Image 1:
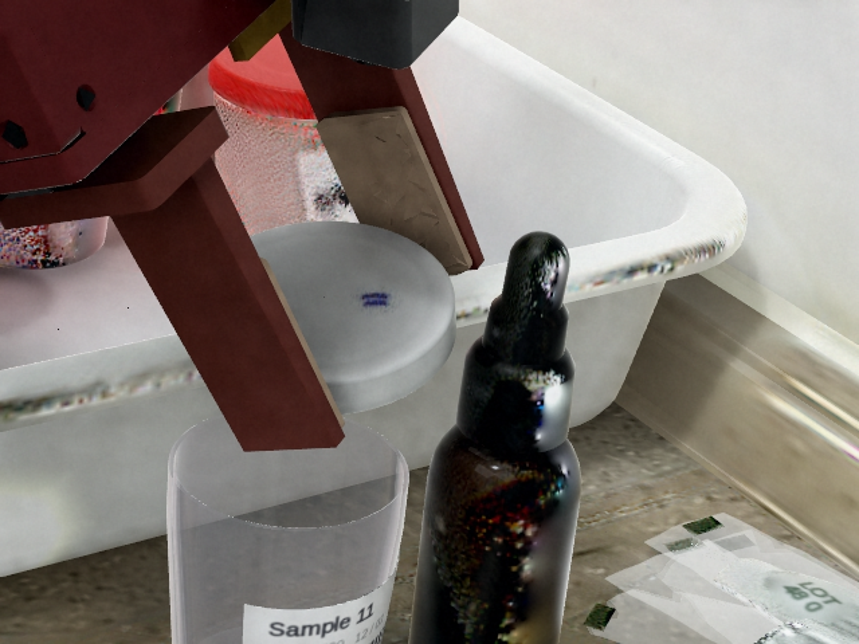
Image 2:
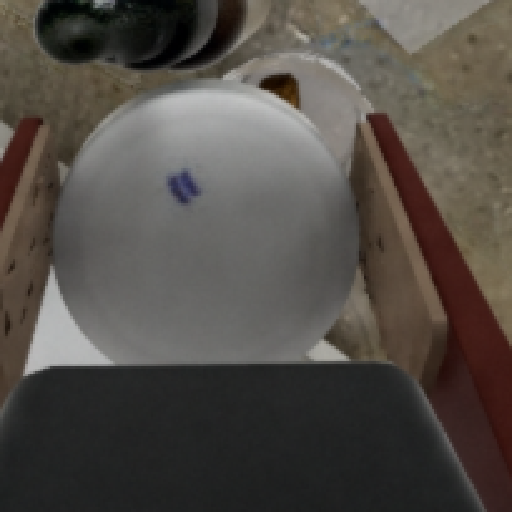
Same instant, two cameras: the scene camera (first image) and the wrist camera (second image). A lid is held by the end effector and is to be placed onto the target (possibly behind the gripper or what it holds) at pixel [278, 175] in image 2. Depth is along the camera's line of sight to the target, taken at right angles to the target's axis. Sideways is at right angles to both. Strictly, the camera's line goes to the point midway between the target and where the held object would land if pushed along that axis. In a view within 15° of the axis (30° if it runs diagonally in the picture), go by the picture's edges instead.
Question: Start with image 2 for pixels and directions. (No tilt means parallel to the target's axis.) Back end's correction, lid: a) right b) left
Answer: b

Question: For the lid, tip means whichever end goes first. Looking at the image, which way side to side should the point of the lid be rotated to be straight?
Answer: Right

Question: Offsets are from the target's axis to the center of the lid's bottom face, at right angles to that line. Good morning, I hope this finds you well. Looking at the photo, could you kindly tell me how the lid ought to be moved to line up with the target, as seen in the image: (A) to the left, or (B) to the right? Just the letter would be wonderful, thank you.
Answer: B

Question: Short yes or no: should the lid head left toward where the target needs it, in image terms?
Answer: No

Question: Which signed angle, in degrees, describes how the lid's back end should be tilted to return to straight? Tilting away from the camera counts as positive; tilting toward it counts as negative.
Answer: +5°

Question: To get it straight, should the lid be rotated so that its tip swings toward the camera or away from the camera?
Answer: Toward the camera

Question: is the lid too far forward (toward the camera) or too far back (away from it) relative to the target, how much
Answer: too far back, 4.0 mm

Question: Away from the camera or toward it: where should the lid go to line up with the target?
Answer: Toward it

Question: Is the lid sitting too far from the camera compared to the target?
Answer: Yes
